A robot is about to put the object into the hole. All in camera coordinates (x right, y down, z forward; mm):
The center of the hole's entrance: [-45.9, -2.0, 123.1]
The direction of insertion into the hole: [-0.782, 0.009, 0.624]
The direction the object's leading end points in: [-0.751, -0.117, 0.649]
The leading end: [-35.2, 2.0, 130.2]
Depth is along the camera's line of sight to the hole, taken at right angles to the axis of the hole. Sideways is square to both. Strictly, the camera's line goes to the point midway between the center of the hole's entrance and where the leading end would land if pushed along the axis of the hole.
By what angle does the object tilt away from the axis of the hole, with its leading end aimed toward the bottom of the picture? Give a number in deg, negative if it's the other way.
-7.2
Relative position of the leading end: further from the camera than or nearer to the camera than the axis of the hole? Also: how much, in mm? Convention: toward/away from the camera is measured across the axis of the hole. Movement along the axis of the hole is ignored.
Further, 12.2 mm
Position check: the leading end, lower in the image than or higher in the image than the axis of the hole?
Lower
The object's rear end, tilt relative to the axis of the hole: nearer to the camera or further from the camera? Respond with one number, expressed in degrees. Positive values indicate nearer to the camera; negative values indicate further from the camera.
2.3
